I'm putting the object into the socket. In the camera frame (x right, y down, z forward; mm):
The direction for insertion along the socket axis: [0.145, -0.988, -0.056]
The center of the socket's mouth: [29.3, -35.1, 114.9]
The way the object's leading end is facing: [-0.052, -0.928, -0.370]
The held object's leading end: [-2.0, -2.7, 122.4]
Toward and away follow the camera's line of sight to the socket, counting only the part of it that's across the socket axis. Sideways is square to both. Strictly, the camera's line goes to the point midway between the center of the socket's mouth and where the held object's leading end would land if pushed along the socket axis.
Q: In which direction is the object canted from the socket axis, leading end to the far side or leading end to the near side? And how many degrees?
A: Near side, 20°

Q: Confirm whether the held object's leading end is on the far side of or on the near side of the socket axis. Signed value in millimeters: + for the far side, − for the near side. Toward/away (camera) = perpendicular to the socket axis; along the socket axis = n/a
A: +3.1

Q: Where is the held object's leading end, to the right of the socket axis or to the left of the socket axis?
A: Left

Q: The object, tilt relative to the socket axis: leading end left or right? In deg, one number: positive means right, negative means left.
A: -9
